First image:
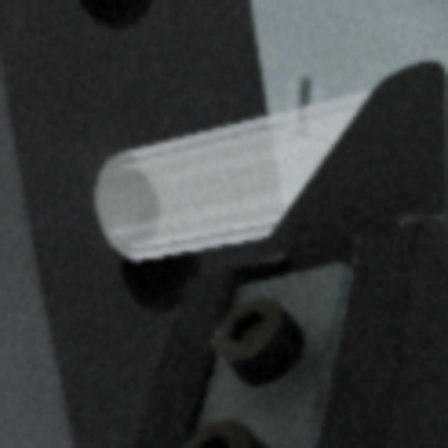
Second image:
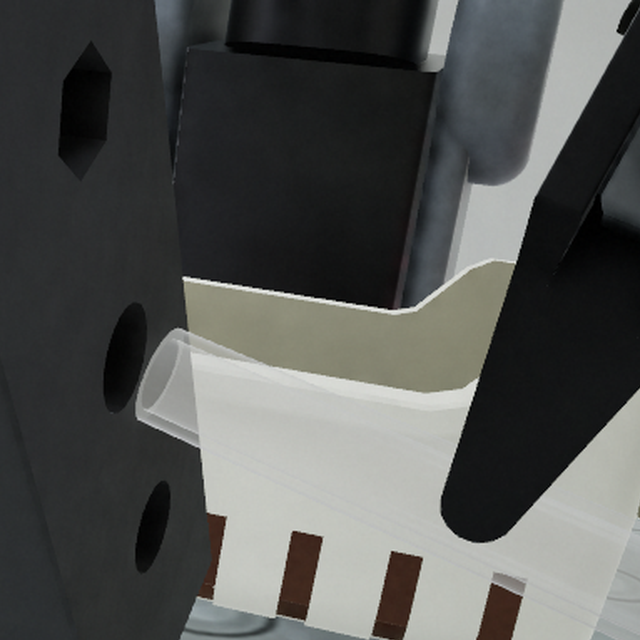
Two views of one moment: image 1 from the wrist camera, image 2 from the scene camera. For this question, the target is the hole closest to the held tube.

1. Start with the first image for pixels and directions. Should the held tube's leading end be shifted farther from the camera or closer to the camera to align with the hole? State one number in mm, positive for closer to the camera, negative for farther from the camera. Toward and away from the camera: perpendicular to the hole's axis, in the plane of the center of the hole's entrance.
-7

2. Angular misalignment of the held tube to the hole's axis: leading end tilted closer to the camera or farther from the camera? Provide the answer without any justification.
closer
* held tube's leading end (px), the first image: (132, 206)
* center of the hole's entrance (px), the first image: (162, 258)
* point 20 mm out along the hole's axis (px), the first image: (286, 262)
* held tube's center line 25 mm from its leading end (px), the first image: (306, 168)
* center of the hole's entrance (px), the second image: (125, 358)
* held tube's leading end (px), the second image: (160, 374)
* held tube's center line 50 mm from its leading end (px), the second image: (550, 545)
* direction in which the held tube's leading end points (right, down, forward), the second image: [-0.84, -0.40, 0.37]
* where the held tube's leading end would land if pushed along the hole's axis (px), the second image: (147, 371)
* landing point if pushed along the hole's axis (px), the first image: (122, 206)

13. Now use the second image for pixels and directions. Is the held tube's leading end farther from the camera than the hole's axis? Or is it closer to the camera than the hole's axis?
farther

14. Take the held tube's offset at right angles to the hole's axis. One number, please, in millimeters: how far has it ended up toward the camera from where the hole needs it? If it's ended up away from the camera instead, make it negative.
-9 mm
